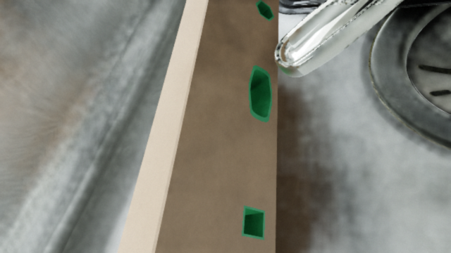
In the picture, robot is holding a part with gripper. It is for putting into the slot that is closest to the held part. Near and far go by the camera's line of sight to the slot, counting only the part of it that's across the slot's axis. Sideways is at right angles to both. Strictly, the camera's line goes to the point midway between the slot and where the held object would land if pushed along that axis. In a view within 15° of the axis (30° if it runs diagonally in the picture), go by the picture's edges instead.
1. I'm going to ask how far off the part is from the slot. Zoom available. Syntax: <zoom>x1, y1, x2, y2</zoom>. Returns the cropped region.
<zoom>230, 0, 400, 170</zoom>
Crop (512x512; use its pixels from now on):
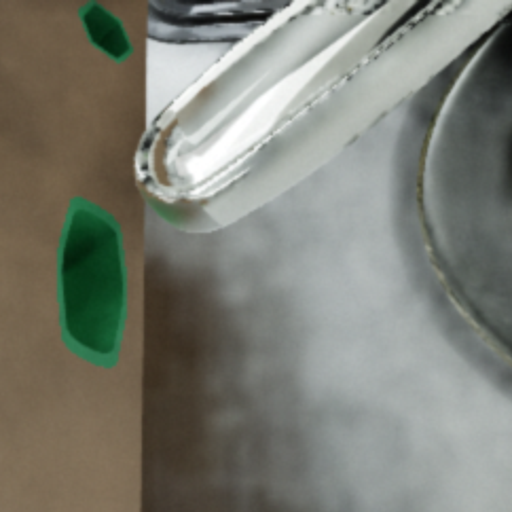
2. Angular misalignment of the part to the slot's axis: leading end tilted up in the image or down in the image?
Down
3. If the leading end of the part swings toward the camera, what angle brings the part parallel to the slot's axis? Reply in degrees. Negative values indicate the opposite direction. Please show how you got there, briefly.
If it were straight, the part would be seen about 58° from end-on
It's seen about 75° from end-on
Its tail end leans 75 - 58 = 17° away from the camera, so its leading end points toward the camera
Final answer: -17
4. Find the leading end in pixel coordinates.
(148, 199)
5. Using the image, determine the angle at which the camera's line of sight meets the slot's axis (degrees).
51
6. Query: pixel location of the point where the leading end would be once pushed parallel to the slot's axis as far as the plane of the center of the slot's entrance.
(79, 248)
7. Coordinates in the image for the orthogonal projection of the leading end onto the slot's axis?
(163, 232)
